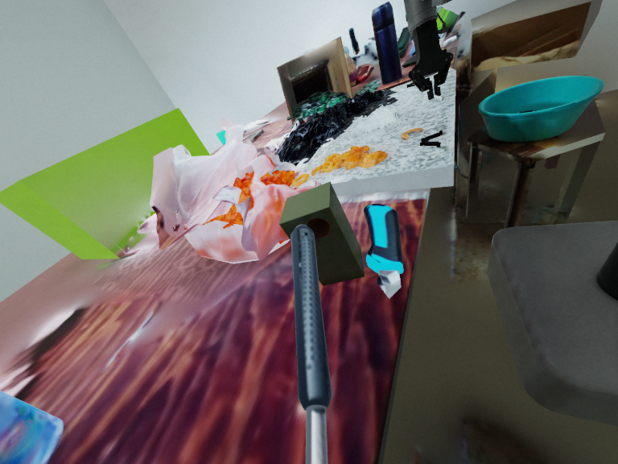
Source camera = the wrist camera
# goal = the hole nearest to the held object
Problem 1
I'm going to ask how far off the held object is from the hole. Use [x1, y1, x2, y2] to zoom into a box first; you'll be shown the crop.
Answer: [250, 210, 350, 310]
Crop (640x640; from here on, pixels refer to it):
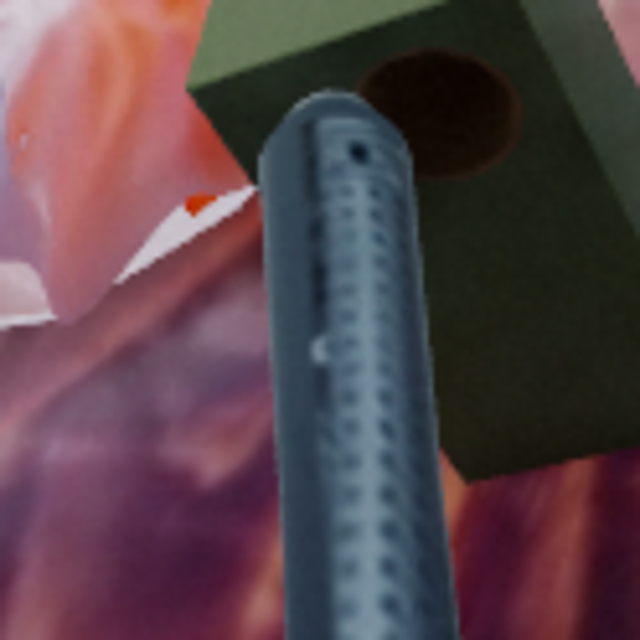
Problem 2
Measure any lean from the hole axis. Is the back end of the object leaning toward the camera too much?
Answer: Yes
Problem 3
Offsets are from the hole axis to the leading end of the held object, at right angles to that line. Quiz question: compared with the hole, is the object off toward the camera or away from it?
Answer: Away from it
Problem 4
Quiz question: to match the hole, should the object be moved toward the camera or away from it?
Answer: Toward it
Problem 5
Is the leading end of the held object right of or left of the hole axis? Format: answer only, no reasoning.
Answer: Left
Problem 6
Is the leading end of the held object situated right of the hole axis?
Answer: No
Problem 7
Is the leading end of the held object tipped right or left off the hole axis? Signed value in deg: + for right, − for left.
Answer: -7.2
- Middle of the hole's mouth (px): (435, 116)
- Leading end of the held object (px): (332, 126)
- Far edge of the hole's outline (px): (425, 175)
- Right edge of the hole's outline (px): (514, 126)
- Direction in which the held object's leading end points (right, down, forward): [-0.05, -0.61, 0.79]
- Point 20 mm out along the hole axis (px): (427, 203)
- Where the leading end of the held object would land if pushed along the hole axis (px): (335, 112)
